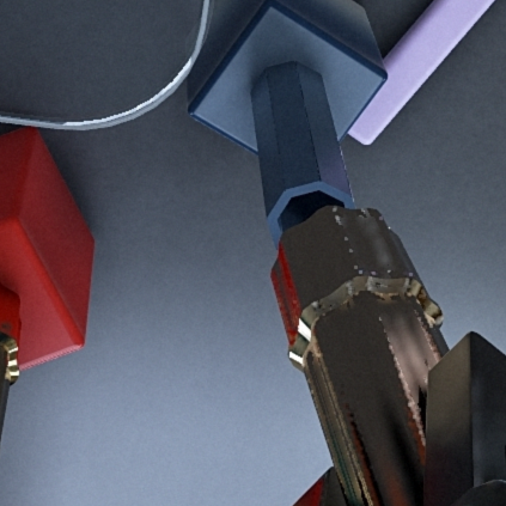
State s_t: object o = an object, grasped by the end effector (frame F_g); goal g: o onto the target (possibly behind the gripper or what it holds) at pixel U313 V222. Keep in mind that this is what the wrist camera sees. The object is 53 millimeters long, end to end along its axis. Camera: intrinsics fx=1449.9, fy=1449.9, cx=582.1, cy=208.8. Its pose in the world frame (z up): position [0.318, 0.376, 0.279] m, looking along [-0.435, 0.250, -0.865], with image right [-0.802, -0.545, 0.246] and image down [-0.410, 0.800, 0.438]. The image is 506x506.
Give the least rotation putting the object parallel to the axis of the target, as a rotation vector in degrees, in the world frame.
[3, 11, 0]
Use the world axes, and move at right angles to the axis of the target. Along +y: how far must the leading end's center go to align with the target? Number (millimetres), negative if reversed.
7.4
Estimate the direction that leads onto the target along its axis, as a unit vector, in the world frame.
[0.00, 0.00, -1.00]
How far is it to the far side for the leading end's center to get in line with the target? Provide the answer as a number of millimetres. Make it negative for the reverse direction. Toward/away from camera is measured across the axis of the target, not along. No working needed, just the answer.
7.9
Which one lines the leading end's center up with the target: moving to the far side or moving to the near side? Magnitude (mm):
7.9 mm to the far side
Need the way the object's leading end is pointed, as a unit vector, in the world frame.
[0.18, -0.06, -0.98]
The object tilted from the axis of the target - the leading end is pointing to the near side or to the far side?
Near side
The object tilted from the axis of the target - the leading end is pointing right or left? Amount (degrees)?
6° left
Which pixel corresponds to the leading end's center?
(336, 259)
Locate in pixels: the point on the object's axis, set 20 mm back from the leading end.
(376, 358)
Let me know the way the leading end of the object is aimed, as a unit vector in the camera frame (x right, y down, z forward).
[-0.36, -0.55, 0.75]
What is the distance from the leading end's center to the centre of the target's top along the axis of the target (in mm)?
26.6
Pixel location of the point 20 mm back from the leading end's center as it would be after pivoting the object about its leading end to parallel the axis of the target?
(354, 340)
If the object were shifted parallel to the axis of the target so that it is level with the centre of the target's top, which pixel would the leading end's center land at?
(318, 171)
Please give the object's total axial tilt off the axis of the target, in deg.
11
